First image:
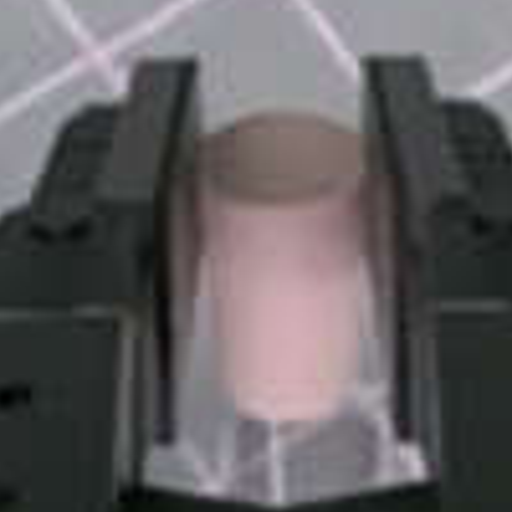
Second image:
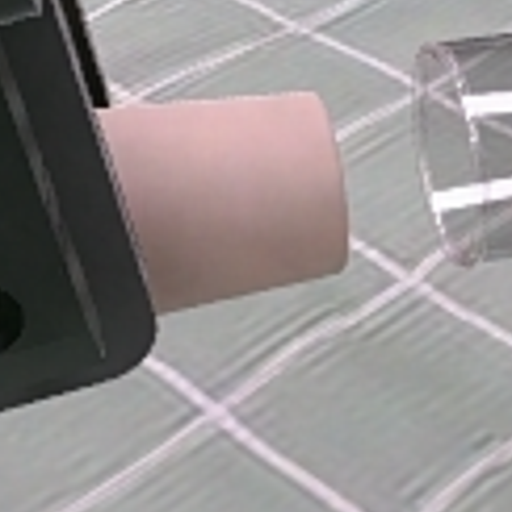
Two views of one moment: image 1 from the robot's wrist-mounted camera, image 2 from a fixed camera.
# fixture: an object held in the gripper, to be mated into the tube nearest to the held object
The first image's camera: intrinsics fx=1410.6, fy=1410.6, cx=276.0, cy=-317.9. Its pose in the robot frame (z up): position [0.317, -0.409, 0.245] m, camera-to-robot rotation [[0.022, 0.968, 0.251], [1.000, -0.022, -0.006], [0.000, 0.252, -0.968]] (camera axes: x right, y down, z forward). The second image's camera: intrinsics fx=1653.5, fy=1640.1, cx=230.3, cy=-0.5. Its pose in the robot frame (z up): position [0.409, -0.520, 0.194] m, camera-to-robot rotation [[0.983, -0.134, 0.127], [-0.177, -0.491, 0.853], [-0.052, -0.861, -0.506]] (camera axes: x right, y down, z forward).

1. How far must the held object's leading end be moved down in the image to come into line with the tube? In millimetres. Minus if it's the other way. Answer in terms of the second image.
-0.9

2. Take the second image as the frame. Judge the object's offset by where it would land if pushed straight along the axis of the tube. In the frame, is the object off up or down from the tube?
down

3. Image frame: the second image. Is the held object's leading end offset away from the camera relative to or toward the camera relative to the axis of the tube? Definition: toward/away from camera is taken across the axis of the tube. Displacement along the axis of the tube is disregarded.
toward

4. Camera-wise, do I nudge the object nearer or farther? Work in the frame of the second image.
farther

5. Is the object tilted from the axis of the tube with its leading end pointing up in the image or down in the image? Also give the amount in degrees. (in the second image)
up, 1°
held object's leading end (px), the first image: (287, 373)
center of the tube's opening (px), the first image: (304, 446)
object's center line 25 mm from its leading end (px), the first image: (282, 178)
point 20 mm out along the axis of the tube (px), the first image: (301, 297)
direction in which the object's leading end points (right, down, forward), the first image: [0.02, 0.97, 0.25]
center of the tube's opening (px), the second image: (441, 155)
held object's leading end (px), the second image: (329, 181)
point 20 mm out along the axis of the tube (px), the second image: (210, 187)
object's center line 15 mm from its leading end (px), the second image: (152, 208)
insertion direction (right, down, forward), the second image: [0.98, -0.12, 0.13]
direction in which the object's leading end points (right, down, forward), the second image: [0.98, -0.14, 0.12]
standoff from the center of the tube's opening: 10.2 mm
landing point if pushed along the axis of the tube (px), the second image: (447, 165)
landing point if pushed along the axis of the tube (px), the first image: (288, 448)

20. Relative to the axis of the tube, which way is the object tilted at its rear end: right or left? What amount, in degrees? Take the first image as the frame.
0°
